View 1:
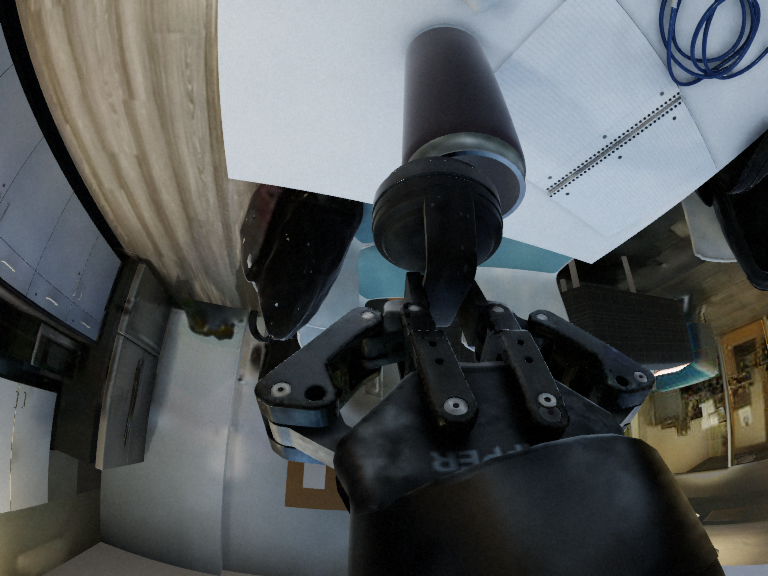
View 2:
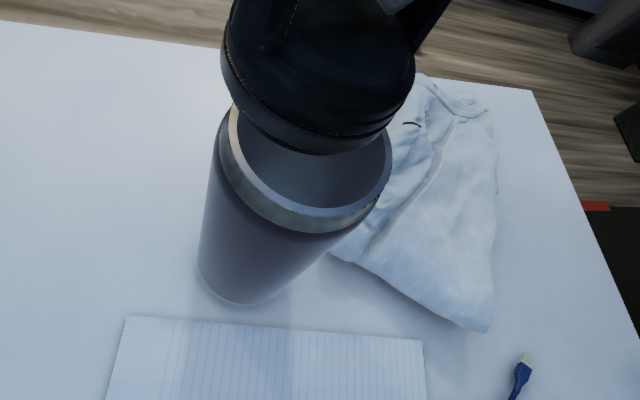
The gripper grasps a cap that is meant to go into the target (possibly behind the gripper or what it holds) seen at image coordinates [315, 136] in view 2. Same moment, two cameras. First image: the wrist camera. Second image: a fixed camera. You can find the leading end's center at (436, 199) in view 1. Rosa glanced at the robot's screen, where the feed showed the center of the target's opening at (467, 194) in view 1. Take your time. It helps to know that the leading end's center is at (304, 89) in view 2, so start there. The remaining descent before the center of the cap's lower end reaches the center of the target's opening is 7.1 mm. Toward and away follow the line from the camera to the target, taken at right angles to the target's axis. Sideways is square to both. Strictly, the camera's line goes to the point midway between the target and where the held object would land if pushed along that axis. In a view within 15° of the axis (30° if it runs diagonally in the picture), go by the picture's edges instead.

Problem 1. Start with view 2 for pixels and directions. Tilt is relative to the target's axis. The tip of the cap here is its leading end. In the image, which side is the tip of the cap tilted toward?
Left

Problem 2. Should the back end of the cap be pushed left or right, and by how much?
Left, 2°

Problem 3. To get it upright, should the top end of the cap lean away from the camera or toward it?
toward

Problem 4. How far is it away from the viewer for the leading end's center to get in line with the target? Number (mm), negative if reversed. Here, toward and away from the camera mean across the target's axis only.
-15.2

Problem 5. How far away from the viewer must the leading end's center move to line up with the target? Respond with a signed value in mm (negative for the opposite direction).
-15.2
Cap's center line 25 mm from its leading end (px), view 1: (437, 230)
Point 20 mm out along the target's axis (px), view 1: (469, 219)
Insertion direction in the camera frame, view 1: [0.06, -0.90, 0.43]
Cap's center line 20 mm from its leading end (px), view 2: (321, 56)
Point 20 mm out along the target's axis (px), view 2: (331, 109)
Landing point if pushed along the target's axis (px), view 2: (300, 99)
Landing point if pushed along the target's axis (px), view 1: (435, 191)

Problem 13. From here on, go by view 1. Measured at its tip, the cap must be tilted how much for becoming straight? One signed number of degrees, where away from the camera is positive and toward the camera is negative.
-4°

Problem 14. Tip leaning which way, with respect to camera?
Away from the camera.

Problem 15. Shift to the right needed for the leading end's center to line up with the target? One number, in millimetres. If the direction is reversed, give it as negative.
+19.9

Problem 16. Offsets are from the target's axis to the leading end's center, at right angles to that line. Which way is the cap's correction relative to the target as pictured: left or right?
Right
